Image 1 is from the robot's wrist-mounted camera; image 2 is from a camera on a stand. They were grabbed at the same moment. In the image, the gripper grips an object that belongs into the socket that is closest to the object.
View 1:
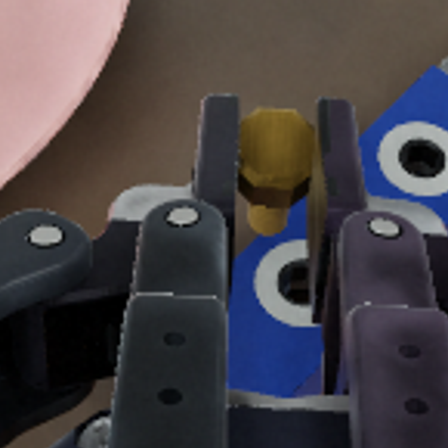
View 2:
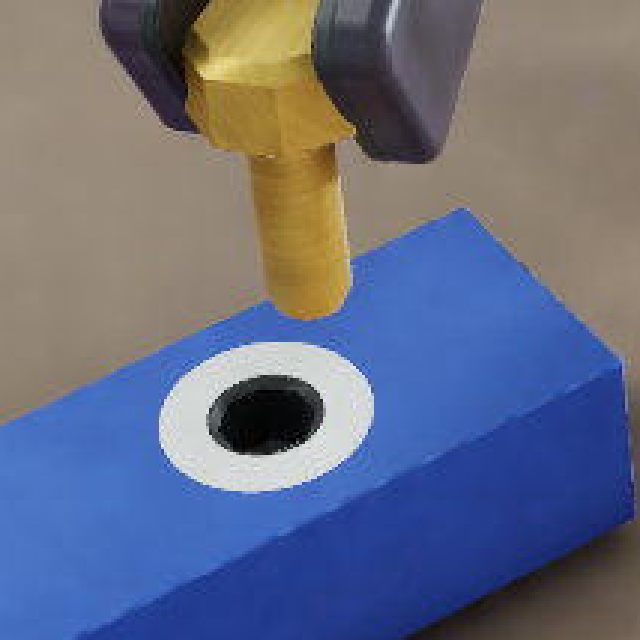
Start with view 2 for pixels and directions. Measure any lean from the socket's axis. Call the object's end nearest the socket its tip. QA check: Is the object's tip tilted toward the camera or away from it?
The tip is tilted 5° toward the camera.

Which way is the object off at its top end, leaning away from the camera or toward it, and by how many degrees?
Away from the camera, 5°

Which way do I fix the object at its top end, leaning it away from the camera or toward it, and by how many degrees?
Toward the camera, 5°

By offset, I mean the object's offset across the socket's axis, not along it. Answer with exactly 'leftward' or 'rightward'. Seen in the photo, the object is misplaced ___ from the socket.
rightward

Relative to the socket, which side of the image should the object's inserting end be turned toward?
Right

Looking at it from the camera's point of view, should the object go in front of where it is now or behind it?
behind
